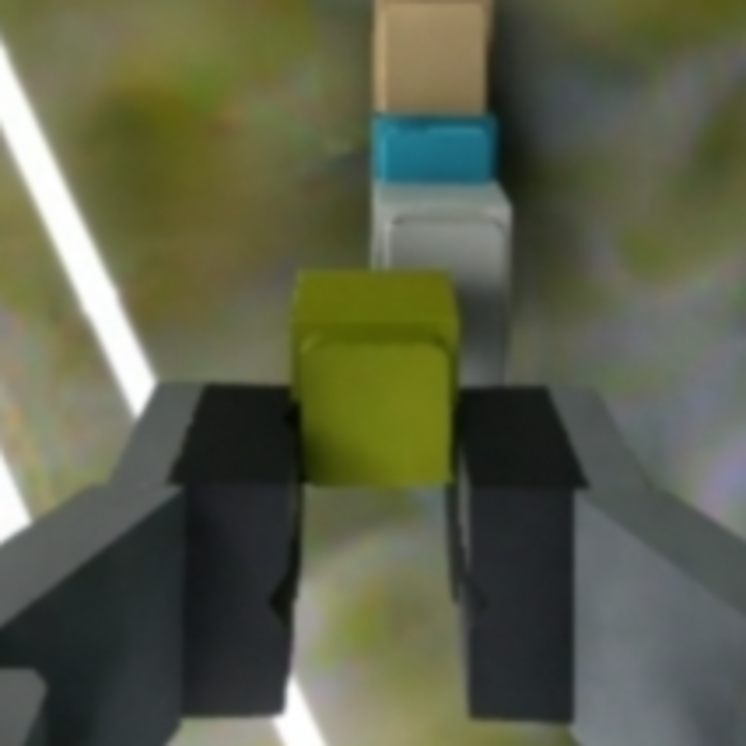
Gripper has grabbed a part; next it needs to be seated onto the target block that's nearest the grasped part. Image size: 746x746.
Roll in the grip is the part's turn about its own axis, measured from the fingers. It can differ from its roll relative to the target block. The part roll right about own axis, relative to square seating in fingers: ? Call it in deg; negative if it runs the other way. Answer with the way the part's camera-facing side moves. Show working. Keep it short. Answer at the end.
Across its leading end, its midline runs from (299,341) to (448,341)
Square in the fingers, that would run from (299,340) to (448,342)
So it's rolled about 1° left
So: -1

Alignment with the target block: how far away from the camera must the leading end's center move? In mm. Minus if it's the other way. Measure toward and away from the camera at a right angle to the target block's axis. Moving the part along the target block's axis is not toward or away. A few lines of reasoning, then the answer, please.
Leading end at (374,341), target block at (444,317)
Gap along the axis ≈ 5.5 mm
Pushed straight on, it lands at (373,316)
Its miss has a component of 10.9 px towards the camera
Scale that way ≈ 9.0 px/mm
Offset = 10.9 / 9.0 = 1.2 mm
So: 1.2

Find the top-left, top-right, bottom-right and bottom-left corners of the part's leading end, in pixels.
(299,269), (448,268), (448,413), (300,413)

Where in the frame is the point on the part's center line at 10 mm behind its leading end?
(375,406)

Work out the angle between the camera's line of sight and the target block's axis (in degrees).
26

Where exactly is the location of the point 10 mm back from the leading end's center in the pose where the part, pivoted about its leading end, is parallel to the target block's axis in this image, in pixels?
(376,397)
